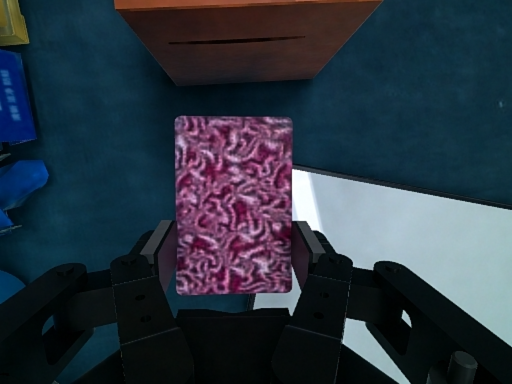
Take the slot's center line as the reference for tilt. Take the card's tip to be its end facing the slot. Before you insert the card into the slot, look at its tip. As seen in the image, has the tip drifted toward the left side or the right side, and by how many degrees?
The right side, 4 degrees
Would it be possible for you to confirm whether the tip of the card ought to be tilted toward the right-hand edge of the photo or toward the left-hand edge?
It ought to be tilted toward the left-hand edge.
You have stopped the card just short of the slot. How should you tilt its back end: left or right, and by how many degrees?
Right, 4°
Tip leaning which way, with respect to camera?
Away from the camera.
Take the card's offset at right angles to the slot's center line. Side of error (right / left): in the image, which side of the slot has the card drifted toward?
Left
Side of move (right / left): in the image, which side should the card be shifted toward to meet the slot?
Right
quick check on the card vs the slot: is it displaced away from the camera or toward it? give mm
away from the camera, 10 mm
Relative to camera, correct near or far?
Near
